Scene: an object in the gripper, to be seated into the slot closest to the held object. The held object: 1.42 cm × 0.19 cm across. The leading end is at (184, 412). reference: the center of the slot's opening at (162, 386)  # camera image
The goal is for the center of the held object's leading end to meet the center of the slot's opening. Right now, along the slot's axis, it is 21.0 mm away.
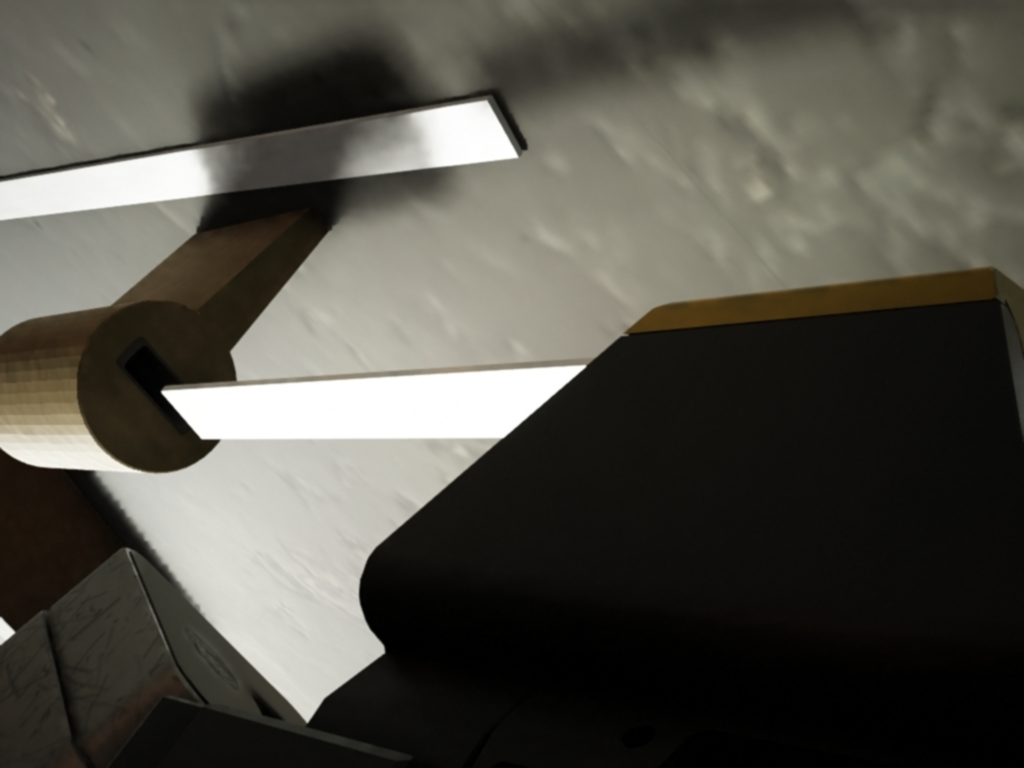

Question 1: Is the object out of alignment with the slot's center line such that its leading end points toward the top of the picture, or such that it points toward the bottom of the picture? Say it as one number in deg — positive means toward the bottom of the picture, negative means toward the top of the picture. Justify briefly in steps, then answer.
Leading end at (184, 412)
50 mm back along its center line: (325, 407)
If it were straight, that would be at (322, 410)
The difference has a component of 2.2 px toward the top of the picture
At about 5.52 px/mm, that's 2.2 / 5.52 = 0.4 mm
Its back end leans asin(0.4 / 50) = 0° that way
Answer: 0
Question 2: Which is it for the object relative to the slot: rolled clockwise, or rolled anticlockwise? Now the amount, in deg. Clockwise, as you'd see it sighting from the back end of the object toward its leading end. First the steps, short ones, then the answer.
Across its leading end, its midline runs from (163, 387) to (205, 436)
Matched to the slot, that would run from (163, 388) to (205, 436)
So it's rolled about 1° clockwise
Answer: 1° clockwise
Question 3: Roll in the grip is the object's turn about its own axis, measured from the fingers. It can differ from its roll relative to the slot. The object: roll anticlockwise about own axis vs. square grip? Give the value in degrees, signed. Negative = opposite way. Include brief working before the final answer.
Across its leading end, its midline runs from (163, 387) to (205, 436)
Square in the fingers, that would run from (163, 388) to (206, 436)
So it's rolled about 1° clockwise
Answer: -1
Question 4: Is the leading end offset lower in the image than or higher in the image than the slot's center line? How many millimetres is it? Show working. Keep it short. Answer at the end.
Leading end at (184, 412), slot at (162, 386)
Gap along the axis ≈ 21.0 mm
Pushed straight in, it lands at (138, 413)
Its miss has a component of 26.1 px toward the bottom of the picture
Scale that way ≈ 4.45 px/mm
Offset = 26.1 / 4.45 = 5.9 mm
Answer: 5.9 mm lower
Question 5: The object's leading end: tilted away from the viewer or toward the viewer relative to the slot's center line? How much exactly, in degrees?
1° toward
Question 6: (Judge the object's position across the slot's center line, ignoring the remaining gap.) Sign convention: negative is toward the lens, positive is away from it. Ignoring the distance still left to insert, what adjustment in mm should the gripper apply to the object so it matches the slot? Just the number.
6.0
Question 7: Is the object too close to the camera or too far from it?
Too close
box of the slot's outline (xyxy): [122, 343, 199, 428]
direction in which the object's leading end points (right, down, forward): [-0.70, 0.03, 0.71]
